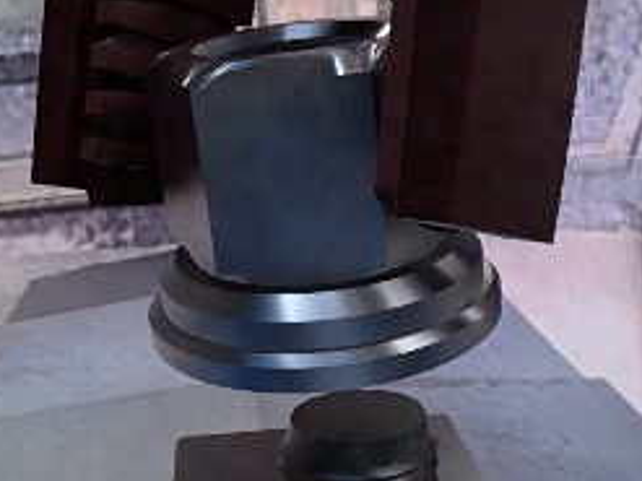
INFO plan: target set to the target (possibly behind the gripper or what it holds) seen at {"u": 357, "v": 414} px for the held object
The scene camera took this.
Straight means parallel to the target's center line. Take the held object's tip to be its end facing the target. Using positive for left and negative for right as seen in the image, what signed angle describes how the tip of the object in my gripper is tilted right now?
-2°

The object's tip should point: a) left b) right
a

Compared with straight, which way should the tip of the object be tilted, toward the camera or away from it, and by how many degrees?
Toward the camera, 6°

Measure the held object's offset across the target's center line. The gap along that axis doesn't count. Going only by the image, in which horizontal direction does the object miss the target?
Leftward

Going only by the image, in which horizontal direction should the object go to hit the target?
Rightward

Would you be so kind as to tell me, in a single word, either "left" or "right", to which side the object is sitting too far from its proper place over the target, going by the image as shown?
left

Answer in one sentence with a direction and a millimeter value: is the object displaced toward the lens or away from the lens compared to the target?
It is displaced 2.5 mm away from the lens.

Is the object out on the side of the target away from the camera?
Yes

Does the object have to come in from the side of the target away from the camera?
Yes
